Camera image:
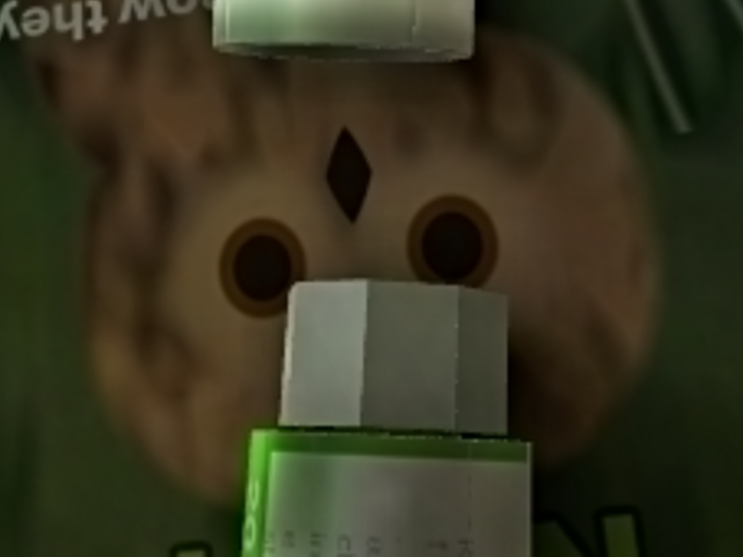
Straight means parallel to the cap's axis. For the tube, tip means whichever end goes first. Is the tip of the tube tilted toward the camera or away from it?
away

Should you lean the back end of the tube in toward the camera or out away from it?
away

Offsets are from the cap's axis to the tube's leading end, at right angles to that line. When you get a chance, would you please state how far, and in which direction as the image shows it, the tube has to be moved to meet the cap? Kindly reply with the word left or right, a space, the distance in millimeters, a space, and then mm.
left 6.8 mm

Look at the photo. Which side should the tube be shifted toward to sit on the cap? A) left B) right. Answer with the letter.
A
